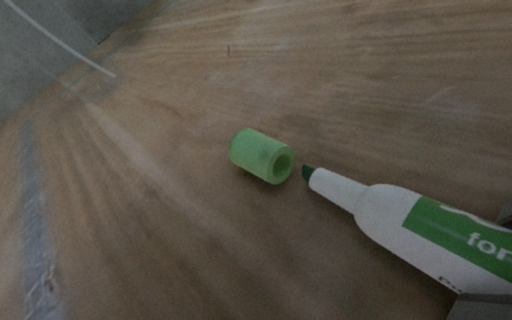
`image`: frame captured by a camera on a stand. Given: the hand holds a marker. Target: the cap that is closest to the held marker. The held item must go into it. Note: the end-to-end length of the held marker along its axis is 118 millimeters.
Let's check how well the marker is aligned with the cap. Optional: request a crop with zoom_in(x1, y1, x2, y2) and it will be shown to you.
zoom_in(260, 80, 430, 250)
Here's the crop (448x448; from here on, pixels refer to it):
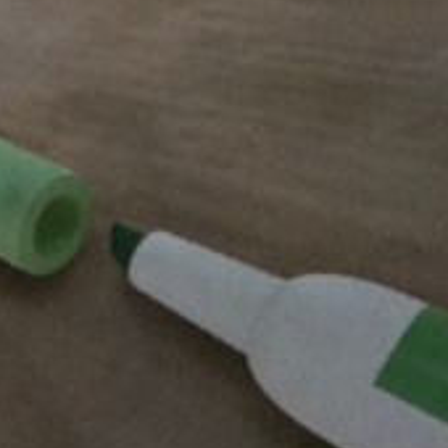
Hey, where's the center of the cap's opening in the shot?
(57, 225)
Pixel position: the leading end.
(110, 231)
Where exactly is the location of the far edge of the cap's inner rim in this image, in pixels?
(74, 233)
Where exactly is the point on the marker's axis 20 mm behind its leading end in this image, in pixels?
(246, 299)
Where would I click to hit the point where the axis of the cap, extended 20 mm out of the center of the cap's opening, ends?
(181, 288)
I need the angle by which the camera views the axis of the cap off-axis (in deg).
55
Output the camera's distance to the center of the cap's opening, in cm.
8.3 cm
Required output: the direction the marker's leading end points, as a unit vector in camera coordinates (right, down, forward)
[-0.63, -0.36, 0.69]
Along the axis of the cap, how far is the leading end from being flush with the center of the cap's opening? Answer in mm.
6.6 mm
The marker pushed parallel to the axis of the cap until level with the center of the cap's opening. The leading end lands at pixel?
(73, 214)
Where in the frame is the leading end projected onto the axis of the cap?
(93, 244)
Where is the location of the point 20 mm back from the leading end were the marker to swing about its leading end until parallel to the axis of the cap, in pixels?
(249, 297)
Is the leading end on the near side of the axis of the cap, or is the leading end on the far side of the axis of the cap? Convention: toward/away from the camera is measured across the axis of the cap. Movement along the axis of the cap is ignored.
Far side
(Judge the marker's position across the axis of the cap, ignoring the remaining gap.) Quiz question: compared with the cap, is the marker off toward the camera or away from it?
Away from it
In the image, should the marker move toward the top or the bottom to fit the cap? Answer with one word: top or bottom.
bottom
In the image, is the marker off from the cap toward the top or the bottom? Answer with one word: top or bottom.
top
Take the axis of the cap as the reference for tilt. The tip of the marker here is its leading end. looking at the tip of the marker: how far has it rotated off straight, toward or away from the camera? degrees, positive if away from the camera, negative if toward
+2°
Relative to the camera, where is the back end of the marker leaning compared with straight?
Toward the camera
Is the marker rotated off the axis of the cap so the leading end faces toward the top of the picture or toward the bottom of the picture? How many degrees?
1° up
